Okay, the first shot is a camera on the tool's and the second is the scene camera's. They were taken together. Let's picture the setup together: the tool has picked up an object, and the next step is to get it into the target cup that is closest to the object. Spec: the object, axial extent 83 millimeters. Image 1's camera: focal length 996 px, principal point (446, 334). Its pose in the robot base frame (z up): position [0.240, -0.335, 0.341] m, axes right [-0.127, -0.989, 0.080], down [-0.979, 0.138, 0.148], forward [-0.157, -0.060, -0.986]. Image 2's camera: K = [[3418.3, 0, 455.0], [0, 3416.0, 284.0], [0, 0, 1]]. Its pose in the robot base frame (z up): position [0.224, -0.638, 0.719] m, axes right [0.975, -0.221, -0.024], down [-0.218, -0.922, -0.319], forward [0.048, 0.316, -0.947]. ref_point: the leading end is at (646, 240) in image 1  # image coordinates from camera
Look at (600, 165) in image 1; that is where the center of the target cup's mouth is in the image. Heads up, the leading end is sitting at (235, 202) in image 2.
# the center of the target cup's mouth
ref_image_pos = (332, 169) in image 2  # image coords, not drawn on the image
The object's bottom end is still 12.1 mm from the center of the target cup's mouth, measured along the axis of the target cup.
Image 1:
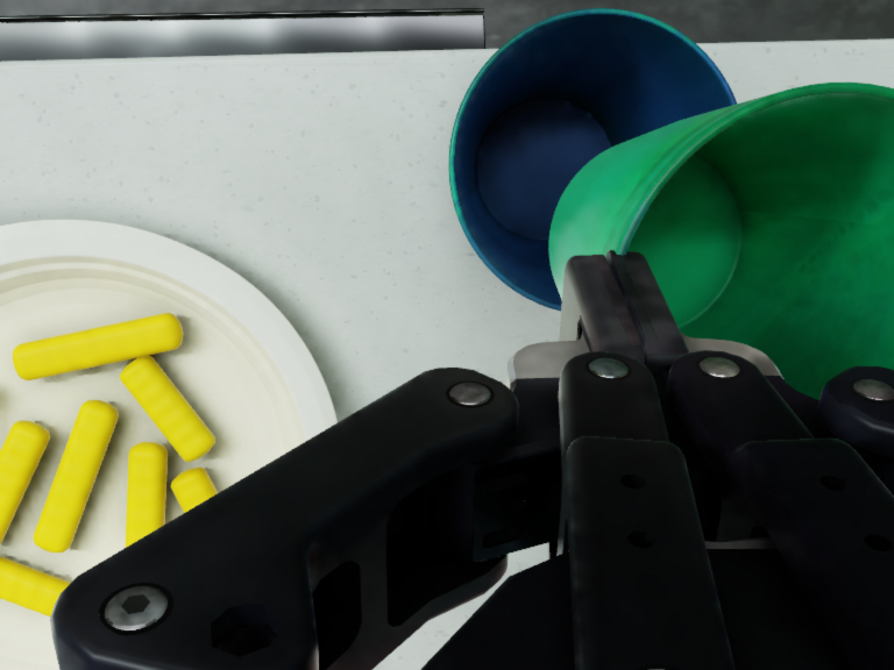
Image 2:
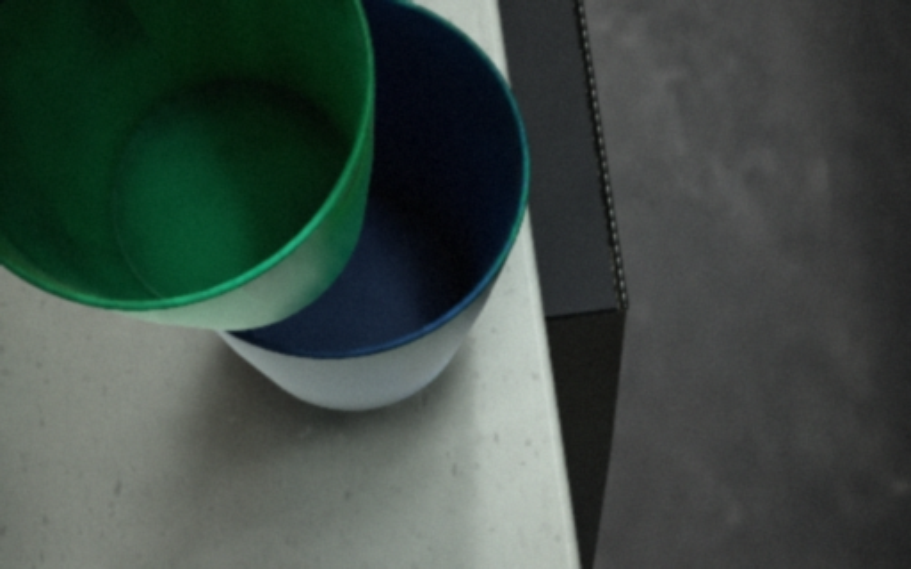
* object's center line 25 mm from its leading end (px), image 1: (686, 258)
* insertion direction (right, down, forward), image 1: [-0.08, -0.15, 0.99]
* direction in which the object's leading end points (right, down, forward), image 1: [-0.17, -0.25, 0.95]
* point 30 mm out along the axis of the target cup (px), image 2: (322, 113)
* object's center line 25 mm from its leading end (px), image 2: (210, 170)
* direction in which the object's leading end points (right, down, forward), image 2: [0.12, 0.22, 0.97]
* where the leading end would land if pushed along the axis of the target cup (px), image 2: (240, 223)
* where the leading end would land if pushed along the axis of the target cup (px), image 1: (634, 238)

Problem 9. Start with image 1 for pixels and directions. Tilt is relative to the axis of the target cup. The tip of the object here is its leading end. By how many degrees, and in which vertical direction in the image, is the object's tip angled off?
6° up

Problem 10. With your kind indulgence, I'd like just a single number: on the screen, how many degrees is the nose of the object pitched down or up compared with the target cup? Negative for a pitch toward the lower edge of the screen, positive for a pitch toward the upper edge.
+6°

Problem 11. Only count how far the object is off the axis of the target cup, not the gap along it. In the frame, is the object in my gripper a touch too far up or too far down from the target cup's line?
down

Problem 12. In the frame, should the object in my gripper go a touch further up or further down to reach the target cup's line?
up

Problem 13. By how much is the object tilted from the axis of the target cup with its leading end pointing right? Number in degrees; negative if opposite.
-5

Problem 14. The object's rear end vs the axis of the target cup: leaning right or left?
right

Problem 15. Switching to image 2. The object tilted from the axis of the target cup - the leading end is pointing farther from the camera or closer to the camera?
farther

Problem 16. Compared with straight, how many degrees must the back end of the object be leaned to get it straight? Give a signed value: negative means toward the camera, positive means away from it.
+5°

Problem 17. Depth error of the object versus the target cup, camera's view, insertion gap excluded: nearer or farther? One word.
nearer

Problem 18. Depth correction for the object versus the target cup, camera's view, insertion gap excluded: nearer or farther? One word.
farther
